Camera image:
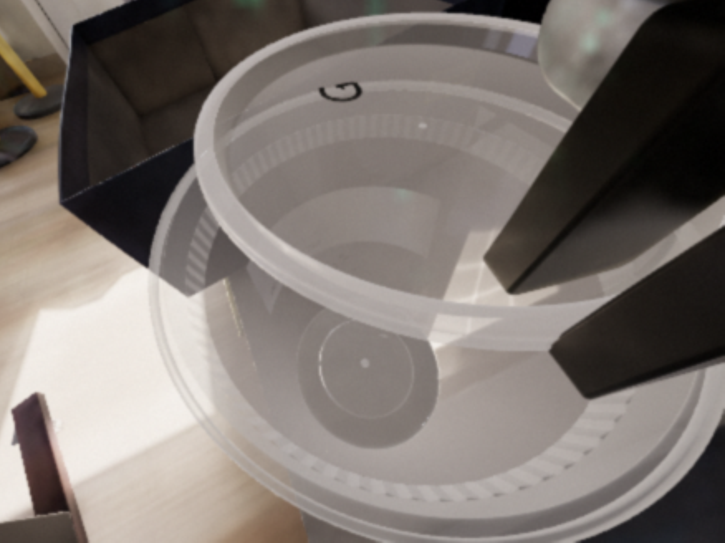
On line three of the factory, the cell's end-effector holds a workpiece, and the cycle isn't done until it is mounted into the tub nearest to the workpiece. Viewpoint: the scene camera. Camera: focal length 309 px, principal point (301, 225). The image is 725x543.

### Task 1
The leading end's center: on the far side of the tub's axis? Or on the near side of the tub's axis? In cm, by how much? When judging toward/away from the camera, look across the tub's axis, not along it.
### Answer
Far side, 2.32 cm
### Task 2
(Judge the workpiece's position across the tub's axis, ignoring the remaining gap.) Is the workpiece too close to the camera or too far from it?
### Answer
Too far
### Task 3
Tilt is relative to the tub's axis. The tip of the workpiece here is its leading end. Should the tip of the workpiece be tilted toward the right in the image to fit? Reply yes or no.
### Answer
yes
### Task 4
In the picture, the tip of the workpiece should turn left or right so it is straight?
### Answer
right
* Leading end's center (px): (422, 127)
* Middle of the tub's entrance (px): (386, 204)
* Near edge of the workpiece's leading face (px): (398, 308)
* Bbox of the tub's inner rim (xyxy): [162, 87, 706, 514]
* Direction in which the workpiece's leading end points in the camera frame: [0.07, 0.62, 0.78]
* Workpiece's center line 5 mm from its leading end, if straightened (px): (425, 110)
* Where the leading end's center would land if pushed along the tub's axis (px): (418, 147)
